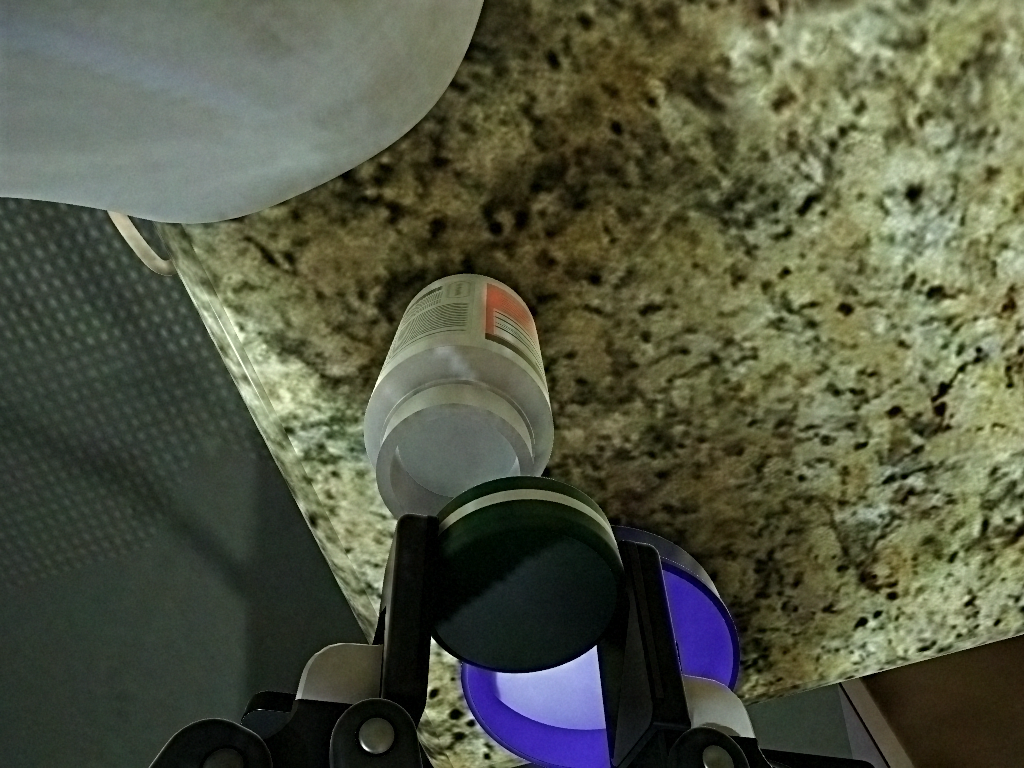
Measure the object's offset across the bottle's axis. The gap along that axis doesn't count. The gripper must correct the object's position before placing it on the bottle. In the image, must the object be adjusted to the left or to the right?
To the left
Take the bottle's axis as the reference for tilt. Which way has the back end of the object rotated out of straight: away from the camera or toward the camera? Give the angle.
Away from the camera, 6°
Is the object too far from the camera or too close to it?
Too far from the camera, by 2.8 mm.
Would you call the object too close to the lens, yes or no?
No
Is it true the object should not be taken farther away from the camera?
Yes
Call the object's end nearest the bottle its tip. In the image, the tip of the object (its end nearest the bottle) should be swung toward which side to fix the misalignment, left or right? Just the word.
right
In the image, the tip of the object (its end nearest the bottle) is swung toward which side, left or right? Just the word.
left
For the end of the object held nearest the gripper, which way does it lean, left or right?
right
